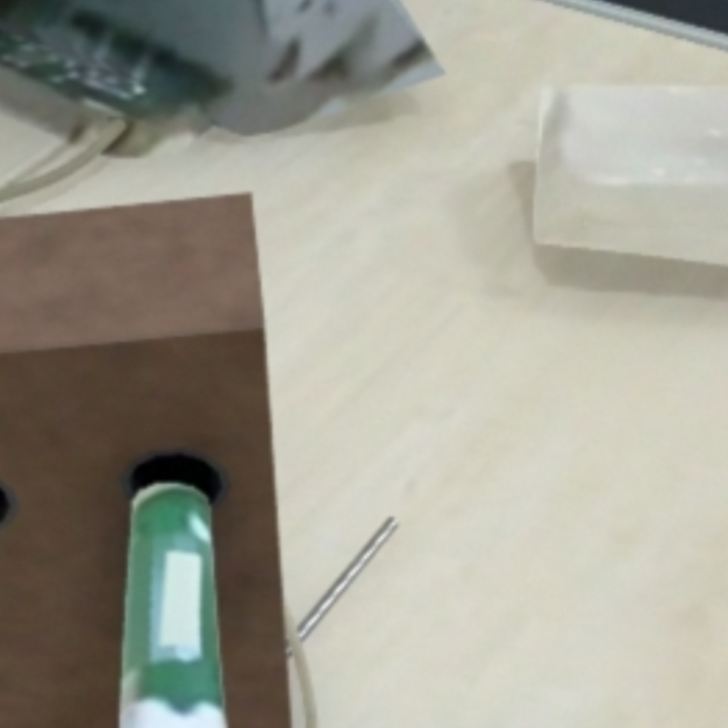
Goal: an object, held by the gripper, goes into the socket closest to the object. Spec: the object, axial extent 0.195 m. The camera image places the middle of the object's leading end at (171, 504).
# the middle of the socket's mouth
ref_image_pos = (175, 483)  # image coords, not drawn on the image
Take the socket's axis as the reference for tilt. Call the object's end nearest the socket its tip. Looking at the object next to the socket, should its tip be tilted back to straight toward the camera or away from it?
Its tip should be tilted back away from the camera.

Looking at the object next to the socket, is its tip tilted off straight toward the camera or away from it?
Its tip is tilted off toward the camera.

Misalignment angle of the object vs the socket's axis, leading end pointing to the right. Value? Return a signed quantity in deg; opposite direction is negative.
1

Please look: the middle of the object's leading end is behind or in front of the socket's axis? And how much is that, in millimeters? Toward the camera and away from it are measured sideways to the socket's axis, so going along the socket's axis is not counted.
Behind, 2 mm

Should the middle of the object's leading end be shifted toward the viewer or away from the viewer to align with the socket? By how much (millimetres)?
Toward, 2 mm
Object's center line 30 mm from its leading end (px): (174, 668)
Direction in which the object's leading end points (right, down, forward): [0.00, -0.78, 0.62]
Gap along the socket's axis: 2 mm
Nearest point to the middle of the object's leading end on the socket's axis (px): (175, 493)
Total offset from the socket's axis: 2 mm
